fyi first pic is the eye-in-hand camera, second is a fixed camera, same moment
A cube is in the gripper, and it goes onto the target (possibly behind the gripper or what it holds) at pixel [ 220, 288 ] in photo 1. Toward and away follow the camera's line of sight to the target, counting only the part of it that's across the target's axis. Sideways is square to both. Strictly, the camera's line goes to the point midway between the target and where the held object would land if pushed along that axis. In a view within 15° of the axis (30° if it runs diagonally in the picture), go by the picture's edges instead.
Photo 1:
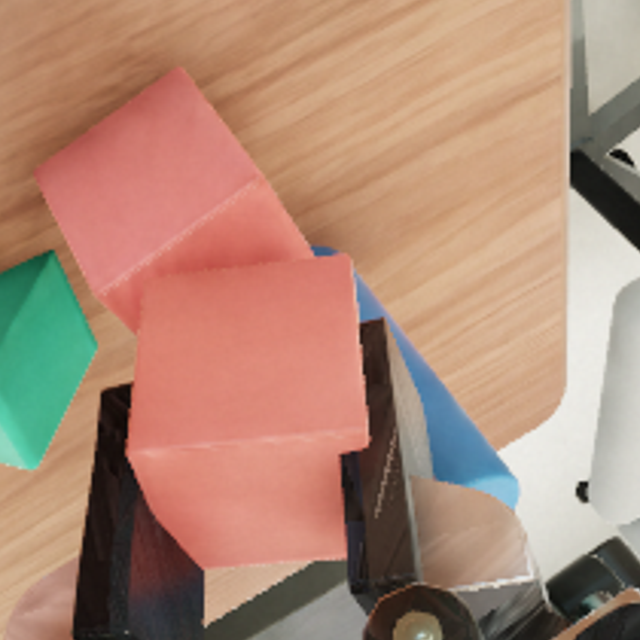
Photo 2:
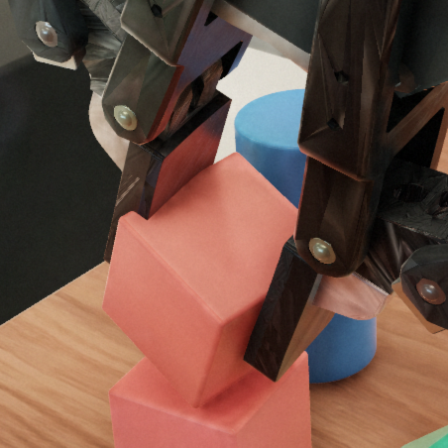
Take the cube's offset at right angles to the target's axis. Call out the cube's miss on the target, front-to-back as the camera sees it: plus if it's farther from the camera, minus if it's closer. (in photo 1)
+1.3 mm
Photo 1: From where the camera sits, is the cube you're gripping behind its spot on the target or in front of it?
Behind
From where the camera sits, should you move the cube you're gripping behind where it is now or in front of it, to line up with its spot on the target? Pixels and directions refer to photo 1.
In front
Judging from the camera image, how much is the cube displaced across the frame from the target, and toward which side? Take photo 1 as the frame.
1.5 mm toward the right
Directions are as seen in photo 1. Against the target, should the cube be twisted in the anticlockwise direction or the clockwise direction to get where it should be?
anticlockwise
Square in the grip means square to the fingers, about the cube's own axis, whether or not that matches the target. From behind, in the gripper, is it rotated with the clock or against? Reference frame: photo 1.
with
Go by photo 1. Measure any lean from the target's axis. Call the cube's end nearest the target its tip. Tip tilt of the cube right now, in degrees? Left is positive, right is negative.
-23.6°
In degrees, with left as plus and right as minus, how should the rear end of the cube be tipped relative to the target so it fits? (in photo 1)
-23.6°
